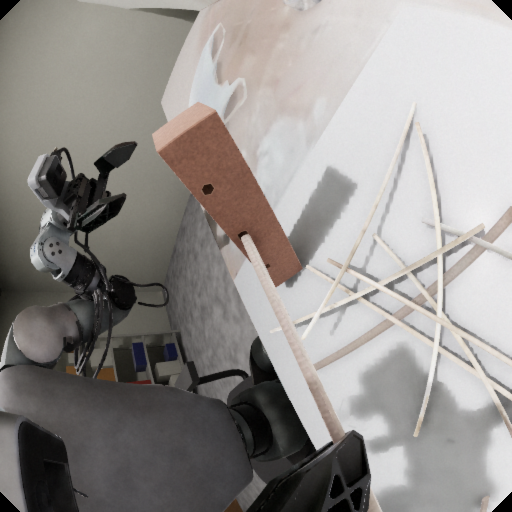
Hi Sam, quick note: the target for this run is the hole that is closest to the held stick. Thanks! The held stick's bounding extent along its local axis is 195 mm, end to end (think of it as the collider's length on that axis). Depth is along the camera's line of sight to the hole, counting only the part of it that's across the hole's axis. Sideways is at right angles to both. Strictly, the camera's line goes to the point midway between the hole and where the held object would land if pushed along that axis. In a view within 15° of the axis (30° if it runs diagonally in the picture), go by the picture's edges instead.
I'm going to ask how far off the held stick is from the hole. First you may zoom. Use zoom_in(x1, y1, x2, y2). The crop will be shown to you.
zoom_in(210, 200, 310, 300)
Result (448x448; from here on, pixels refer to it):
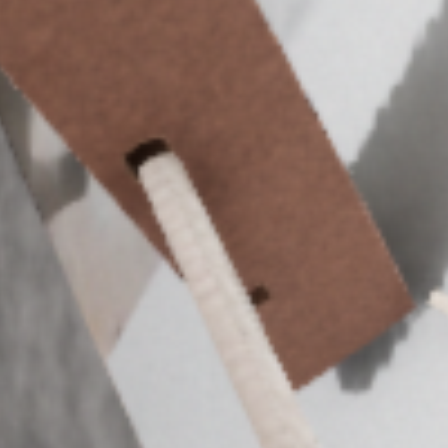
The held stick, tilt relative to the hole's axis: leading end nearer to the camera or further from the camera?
Further
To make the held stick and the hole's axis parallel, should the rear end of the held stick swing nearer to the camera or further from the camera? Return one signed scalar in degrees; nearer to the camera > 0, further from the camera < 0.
-6
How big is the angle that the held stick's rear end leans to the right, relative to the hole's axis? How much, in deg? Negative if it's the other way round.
-6
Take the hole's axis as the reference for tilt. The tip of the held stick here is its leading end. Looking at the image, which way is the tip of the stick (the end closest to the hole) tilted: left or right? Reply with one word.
right
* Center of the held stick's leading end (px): (161, 172)
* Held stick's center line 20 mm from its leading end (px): (203, 261)
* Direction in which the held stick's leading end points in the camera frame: [-0.30, -0.65, 0.70]
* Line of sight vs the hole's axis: 45°
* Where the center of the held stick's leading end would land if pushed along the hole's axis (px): (151, 156)
